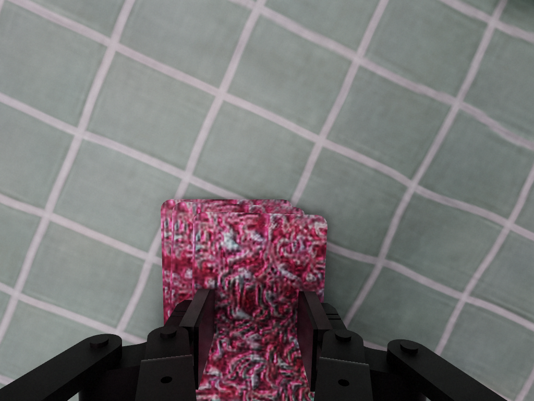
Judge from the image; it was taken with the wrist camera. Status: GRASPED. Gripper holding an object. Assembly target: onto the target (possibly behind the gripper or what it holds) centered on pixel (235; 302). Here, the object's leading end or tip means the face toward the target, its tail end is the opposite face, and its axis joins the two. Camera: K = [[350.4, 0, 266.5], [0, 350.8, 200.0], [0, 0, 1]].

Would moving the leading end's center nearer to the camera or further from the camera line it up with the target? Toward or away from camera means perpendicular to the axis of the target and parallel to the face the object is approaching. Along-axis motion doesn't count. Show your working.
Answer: Leading end at [233, 310], target at [235, 302]
Gap along the axis ≈ 1.6 mm
Pushed straight on, it lands at [233, 309]
Its miss has a component of 7.2 px further from the camera
Scale that way ≈ 2.18 px/mm
Offset = 7.2 / 2.18 = 3.3 mm
=> Nearer
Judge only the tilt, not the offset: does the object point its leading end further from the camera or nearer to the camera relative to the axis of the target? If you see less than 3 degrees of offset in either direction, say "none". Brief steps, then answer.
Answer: Leading end at [233, 310]
10 mm back along its center line: [232, 320]
If it were straight, that would be at [232, 321]
The difference has a component of 0.3 px nearer to the camera
At about 2.34 px/mm, that's 0.3 / 2.34 = 0.1 mm
Its tail end leans asin(0.1 / 10) = 1° that way, so its leading end points further from the camera
=> none
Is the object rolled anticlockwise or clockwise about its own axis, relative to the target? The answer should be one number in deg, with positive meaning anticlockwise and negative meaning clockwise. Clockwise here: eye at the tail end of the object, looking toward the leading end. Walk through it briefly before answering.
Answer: Across its leading end, its midline runs from [192, 310] to [274, 311]
Matched to the target, that would run from [192, 309] to [274, 312]
So it's rolled about 2° anticlockwise
=> 2
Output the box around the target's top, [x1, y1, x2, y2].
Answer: [166, 200, 308, 395]
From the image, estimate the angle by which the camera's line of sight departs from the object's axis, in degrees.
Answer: 24 degrees
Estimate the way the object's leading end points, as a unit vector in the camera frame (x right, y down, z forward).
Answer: [-0.05, -0.11, 0.99]
